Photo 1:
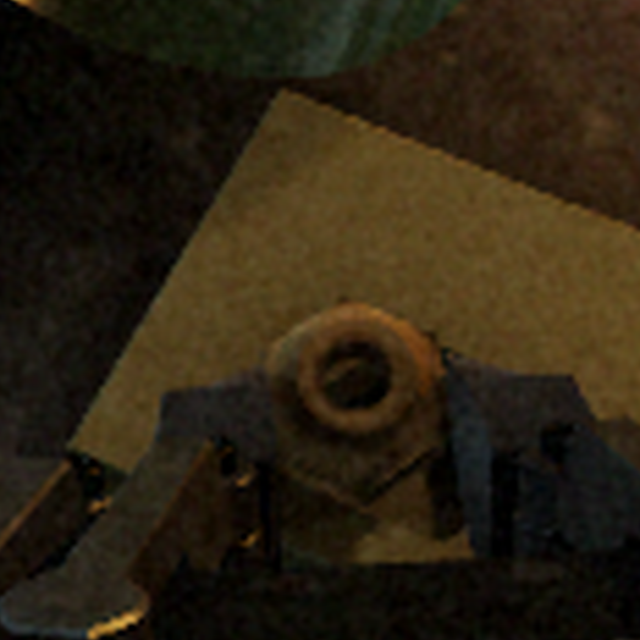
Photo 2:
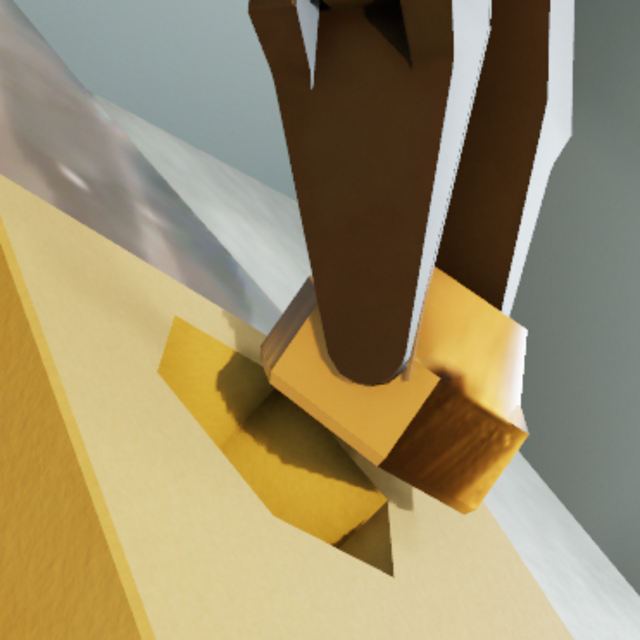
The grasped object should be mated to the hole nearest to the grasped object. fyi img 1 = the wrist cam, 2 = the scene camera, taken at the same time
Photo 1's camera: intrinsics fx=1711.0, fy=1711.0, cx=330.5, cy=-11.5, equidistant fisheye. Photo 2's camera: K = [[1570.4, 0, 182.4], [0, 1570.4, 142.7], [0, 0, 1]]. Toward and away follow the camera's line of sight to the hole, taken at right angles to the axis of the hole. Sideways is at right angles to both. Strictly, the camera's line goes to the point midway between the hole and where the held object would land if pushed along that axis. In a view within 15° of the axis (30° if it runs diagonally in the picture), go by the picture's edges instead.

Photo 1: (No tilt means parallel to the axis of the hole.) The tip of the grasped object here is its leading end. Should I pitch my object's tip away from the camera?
No.
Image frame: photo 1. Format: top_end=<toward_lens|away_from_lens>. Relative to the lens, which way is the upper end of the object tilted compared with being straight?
top_end=toward_lens
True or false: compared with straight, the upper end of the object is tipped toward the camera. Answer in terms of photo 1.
True
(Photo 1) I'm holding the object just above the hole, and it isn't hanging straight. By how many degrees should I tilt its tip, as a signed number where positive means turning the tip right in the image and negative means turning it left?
-2°
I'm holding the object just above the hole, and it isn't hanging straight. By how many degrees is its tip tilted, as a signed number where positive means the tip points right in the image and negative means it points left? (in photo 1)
2°
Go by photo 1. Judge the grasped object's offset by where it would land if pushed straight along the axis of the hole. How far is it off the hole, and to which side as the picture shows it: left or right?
10.5 mm to the left
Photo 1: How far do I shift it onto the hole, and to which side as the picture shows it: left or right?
10.5 mm to the right
